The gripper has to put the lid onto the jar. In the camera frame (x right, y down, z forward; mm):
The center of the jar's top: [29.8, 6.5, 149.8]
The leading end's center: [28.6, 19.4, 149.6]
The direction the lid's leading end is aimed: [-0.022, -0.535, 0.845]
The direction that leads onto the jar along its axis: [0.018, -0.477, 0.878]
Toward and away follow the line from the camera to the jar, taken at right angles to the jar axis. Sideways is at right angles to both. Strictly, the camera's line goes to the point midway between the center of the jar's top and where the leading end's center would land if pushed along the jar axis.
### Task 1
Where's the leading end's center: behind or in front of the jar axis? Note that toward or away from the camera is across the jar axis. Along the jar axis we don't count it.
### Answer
Behind

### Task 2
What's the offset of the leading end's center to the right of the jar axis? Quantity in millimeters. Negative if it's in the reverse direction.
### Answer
-4.4

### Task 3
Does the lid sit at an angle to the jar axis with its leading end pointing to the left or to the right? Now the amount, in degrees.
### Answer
1° left

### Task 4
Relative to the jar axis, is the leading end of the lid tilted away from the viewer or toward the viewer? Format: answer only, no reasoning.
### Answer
Toward
